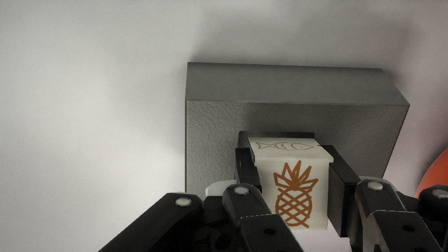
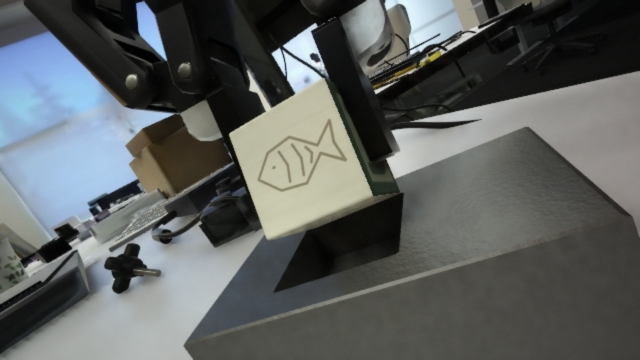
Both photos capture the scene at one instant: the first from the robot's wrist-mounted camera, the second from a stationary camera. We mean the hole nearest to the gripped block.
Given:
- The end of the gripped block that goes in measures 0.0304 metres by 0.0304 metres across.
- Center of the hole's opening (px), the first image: x=272, y=161
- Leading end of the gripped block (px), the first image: x=278, y=169
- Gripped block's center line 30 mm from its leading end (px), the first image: x=291, y=193
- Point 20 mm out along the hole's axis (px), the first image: x=278, y=191
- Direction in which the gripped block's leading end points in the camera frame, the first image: [-0.04, -0.20, 0.98]
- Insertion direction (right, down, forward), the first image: [-0.04, -0.57, 0.82]
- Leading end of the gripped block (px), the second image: x=339, y=215
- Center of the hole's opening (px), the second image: x=343, y=238
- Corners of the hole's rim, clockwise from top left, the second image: x=307, y=228, x=403, y=191, x=399, y=253, x=272, y=293
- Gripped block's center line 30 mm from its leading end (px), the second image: x=301, y=117
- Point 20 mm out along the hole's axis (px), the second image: x=310, y=176
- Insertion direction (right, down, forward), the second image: [0.47, 0.86, 0.22]
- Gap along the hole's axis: 7 mm
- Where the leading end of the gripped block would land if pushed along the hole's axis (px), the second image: x=350, y=235
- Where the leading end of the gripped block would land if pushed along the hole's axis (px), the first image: x=276, y=160

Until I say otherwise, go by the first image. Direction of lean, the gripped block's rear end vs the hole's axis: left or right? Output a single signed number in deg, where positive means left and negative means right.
-5

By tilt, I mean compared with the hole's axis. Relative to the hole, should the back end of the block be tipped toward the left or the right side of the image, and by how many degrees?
Toward the left side, 5 degrees

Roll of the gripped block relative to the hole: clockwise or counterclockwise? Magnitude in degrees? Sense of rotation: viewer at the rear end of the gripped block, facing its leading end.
0°

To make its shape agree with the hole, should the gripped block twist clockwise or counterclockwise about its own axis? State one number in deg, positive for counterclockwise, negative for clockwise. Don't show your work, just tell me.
0

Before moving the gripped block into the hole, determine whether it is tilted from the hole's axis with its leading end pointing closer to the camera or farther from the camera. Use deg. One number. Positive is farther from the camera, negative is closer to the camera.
23

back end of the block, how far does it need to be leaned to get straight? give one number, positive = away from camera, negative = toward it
+23°

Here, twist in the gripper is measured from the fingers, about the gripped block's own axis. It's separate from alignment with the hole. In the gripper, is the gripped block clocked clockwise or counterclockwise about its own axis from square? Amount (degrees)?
Clockwise, 2°
